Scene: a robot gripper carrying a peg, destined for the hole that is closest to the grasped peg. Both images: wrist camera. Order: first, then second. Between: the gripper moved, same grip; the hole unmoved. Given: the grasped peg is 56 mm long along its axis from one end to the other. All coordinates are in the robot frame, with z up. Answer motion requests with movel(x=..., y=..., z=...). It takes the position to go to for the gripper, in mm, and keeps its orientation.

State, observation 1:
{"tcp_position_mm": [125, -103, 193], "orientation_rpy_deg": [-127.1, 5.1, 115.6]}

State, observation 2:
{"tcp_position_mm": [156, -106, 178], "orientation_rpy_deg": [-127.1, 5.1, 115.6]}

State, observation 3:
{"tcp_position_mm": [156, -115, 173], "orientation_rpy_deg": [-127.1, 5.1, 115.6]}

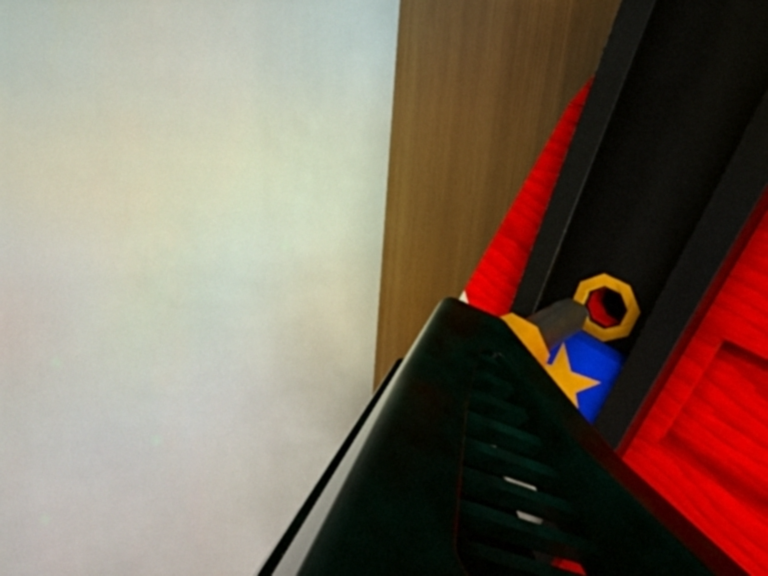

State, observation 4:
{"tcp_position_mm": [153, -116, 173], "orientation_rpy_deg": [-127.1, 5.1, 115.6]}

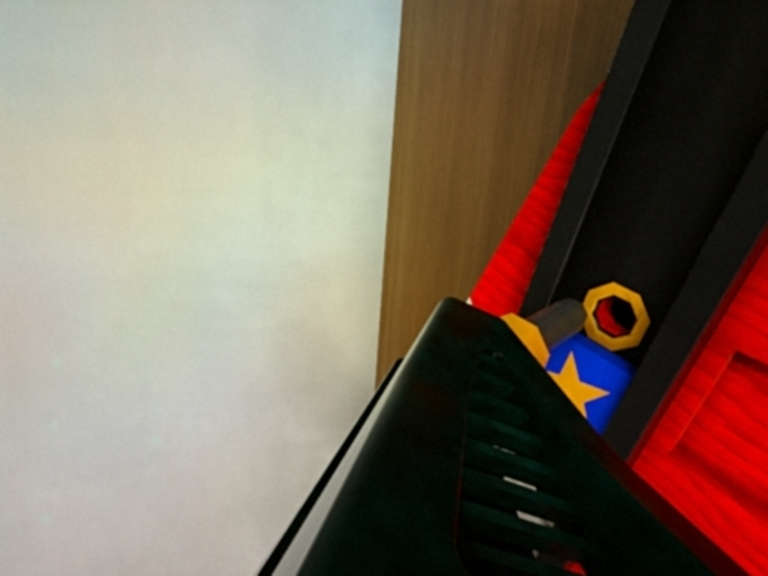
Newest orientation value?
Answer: [-127.1, 5.1, 115.6]
